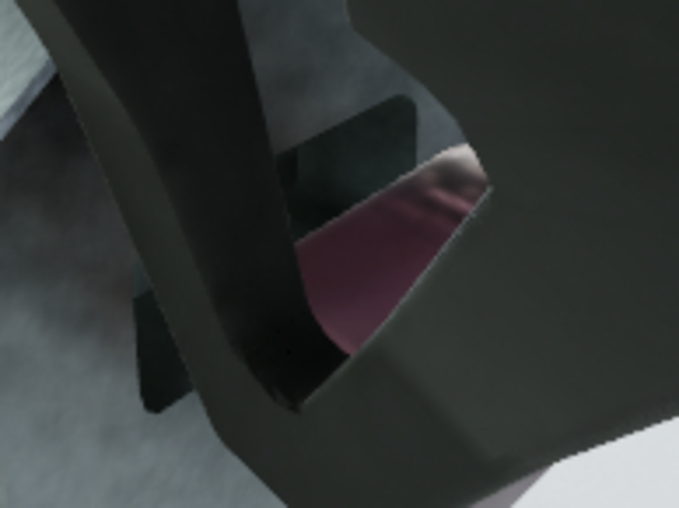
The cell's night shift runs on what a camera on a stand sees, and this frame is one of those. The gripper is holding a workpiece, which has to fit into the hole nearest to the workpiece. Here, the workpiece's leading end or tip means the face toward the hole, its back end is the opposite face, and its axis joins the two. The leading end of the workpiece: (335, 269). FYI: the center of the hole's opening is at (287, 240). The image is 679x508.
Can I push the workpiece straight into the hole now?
Not yet. Tilt the workpiece's back end 7° toward the top of the picture and 7° toward the viewer, pivoting on its leading end. Shift the workpiece 0.07 cm toward the top of the picture and 0.21 cm toward the viewer. Then guide it straight in.
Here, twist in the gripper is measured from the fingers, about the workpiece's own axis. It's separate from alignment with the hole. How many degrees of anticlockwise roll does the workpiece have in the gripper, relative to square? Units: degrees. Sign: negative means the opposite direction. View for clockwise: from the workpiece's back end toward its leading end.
-9
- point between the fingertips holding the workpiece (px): (453, 346)
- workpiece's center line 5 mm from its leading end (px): (388, 298)
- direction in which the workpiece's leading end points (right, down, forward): [-0.73, -0.43, 0.53]
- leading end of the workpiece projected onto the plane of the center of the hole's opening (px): (298, 254)
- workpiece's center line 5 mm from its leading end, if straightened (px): (388, 289)
